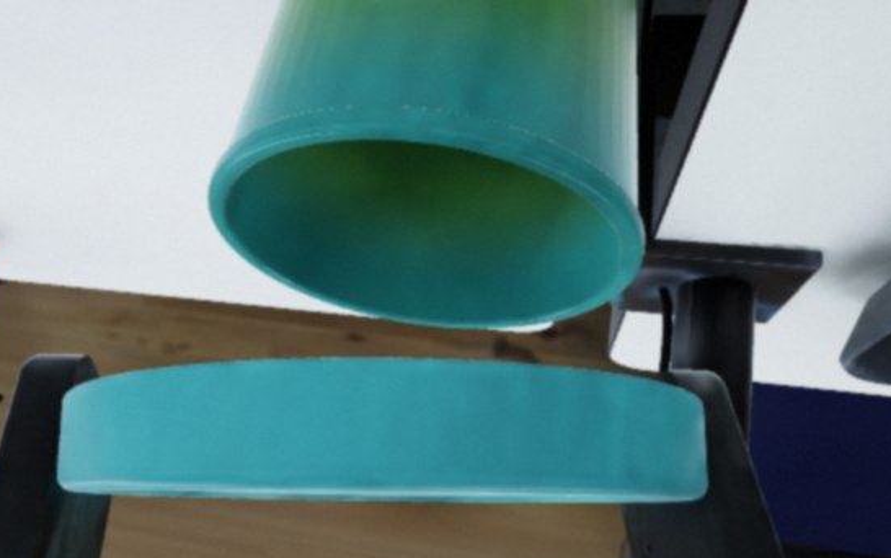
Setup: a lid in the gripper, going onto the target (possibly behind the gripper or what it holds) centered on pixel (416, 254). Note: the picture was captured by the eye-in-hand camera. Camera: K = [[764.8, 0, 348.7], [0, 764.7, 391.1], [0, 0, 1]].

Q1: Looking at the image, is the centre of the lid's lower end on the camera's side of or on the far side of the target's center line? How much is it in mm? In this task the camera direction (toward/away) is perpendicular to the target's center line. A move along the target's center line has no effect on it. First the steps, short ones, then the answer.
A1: Leading end at (377, 414), target at (416, 254)
Gap along the axis ≈ 30.8 mm
Pushed straight on, it lands at (416, 189)
Its miss has a component of 63.7 px towards the camera
Scale that way ≈ 3.19 px/mm
Offset = 63.7 / 3.19 = 20.0 mm
Final answer: 20.0 mm to the camera's side
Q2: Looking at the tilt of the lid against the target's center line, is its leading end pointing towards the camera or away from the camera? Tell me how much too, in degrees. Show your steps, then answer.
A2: If it were straight, the lid would be seen about 78° from end-on
It's seen about 83° from end-on
Its tail end leans 83 - 78 = 5° away from the camera, so its leading end points towards the camera
Final answer: 5° towards
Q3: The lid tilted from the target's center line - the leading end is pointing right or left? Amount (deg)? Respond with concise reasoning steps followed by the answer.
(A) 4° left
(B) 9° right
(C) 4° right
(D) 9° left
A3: Leading end at (377, 414)
10 mm back along its center line: (376, 497)
If it were straight, that would be at (363, 495)
The difference has a component of 13.3 px right
At about 8.37 px/mm, that's 13.3 / 8.37 = 1.6 mm
Its tail end leans asin(1.6 / 10) = 9° that way, so its leading end points left
Final answer: D
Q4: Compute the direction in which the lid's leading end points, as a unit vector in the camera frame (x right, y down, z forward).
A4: [0.02, -0.99, 0.15]
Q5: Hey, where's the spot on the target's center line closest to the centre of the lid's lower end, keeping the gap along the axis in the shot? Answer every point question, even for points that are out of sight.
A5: (384, 445)
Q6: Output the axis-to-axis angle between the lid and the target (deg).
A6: 11
